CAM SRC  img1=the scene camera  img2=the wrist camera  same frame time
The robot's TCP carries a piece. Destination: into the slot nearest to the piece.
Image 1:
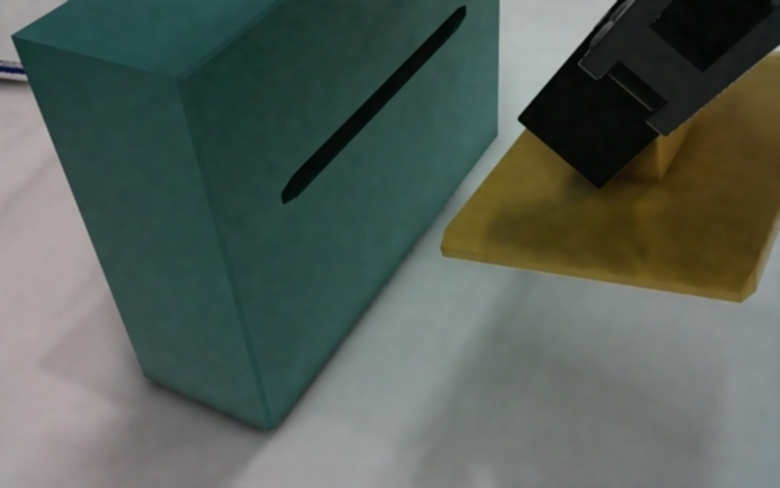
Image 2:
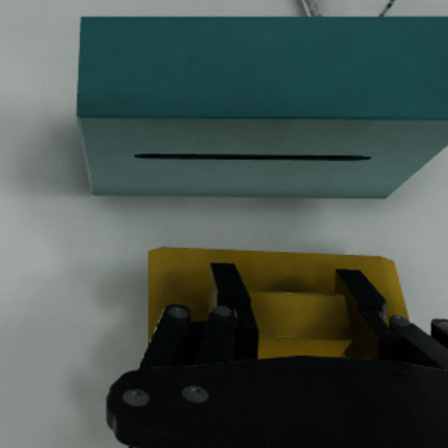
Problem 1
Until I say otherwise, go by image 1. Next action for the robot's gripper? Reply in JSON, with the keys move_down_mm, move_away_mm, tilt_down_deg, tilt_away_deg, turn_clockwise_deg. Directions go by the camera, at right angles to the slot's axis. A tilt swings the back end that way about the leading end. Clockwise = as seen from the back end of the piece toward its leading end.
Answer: {"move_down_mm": -2.5, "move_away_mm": -6.5, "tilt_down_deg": 9, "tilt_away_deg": 8, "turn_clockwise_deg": -1}
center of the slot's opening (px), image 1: (386, 92)
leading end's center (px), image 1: (524, 139)
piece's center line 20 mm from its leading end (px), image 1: (629, 146)
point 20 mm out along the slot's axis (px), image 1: (481, 114)
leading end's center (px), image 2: (269, 253)
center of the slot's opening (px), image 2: (251, 157)
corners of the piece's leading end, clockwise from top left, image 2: (149, 245), (394, 256), (390, 261), (148, 251)
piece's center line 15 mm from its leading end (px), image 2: (276, 307)
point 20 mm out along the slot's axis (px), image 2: (257, 224)
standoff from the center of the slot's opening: 27.0 mm
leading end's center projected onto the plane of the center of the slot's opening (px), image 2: (260, 163)
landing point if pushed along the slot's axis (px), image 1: (397, 108)
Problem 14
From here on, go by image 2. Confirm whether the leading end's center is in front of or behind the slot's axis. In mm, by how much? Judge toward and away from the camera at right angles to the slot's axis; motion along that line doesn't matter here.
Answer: 6.4 mm behind
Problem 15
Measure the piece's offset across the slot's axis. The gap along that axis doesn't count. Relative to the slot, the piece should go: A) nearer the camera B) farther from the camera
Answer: A
